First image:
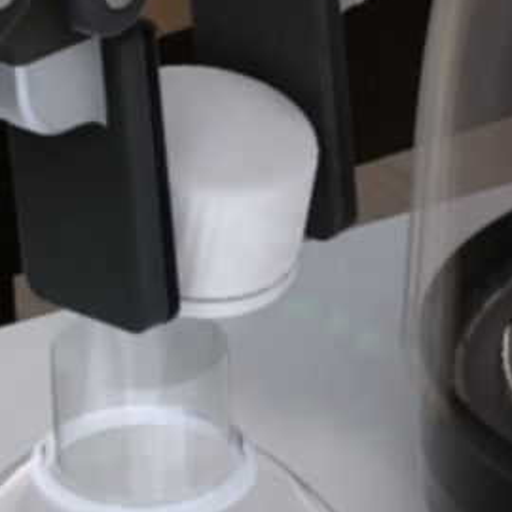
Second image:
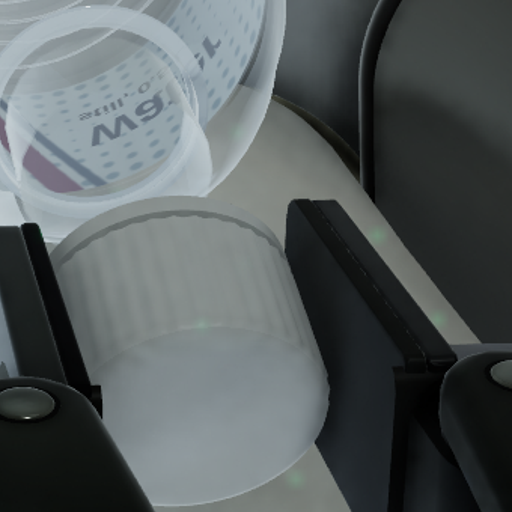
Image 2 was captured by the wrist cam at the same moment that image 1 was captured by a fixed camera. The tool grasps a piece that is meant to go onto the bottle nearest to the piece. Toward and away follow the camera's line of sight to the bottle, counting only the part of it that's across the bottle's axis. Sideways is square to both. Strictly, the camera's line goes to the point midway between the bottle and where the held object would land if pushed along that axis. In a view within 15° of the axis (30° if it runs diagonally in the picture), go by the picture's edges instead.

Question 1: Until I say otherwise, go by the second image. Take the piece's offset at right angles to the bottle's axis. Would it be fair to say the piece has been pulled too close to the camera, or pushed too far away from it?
pushed

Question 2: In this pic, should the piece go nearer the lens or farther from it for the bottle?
Nearer

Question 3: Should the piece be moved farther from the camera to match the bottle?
No

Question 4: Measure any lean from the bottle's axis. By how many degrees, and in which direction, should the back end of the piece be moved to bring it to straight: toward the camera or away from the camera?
13.2°, toward the camera

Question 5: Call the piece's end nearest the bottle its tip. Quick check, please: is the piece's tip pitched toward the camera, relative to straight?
Yes

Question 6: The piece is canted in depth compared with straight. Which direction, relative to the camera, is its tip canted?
Toward the camera
